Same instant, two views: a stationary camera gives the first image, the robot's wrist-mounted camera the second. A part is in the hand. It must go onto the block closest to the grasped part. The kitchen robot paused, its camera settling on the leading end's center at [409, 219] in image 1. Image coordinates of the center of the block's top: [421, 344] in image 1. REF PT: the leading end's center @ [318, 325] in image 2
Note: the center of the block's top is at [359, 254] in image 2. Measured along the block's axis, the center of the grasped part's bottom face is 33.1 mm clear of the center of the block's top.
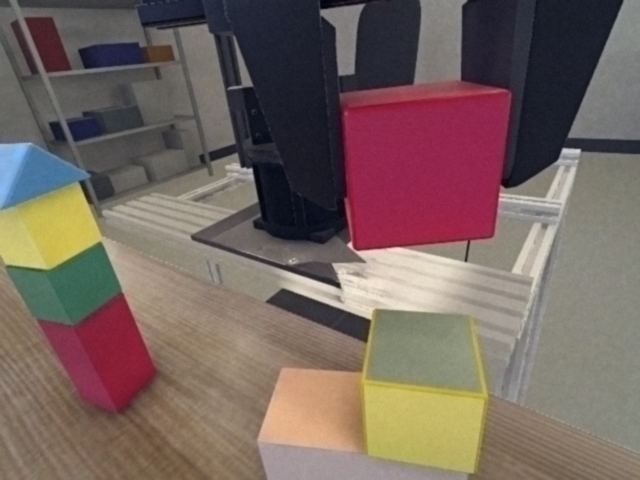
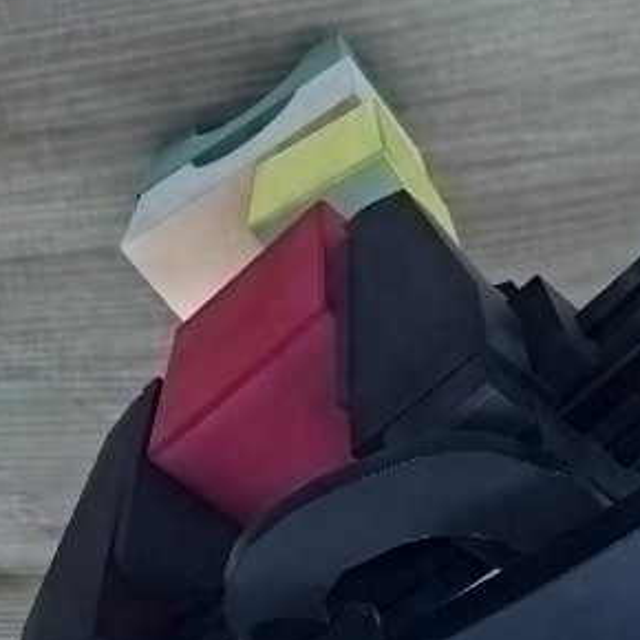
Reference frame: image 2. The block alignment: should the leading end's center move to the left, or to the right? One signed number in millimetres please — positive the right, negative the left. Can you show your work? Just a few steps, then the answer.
Leading end at [318, 325], block at [359, 254]
Gap along the axis ≈ 33.1 mm
Pushed straight on, it lands at [315, 228]
Its miss has a component of 41.3 px to the left
Scale that way ≈ 5.72 px/mm
Offset = 41.3 / 5.72 = 7.2 mm
Final answer: 7.2
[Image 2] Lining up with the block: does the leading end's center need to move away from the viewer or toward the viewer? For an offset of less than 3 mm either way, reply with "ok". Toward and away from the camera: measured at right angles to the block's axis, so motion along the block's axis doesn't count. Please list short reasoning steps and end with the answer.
Image 2: leading end at [318, 325], block at [359, 254]
Image 1: leading end at [409, 219], block at [421, 344]
Let g be the gap along the axis, d the offset away from image 2's camera, and s the offset to the right in image 2
s ≈ -7.2 mm
In image 2 it looks 9.7 mm out along the axis: 0.46 g + 0.89 d + 0.04 s = 9.7
In image 1 it looks 29.9 mm out along the axis: 0.73 g - 0.61 d - 0.3 s = 29.9
Solving: g = 33.1 mm, d = -5.9 mm
Final answer: away
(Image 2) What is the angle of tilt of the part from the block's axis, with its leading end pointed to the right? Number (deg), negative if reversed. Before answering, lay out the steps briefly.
Leading end at [318, 325]
20 mm back along its center line: [320, 407]
If it were straight, that would be at [321, 407]
The difference has a component of 0.5 px to the left
At about 8.09 px/mm, that's 0.5 / 8.09 = 0.1 mm
Its back end leans asin(0.1 / 20) = 0° that way
Final answer: 0
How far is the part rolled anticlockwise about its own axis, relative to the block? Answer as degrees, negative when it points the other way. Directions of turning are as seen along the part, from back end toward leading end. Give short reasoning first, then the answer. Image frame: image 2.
Across its leading end, its midline runs from [246, 386] to [395, 258]
Matched to the block, that would run from [230, 371] to [411, 275]
So it's rolled about 14° anticlockwise
Final answer: 14
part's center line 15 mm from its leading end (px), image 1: [409, 160]
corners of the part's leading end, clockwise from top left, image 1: [344, 204], [452, 193], [495, 239], [353, 253]
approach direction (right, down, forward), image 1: [0.10, 0.89, 0.45]
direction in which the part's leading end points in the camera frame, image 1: [0.11, 0.88, 0.45]
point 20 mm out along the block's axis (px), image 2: [365, 310]
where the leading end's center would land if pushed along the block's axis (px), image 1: [408, 322]
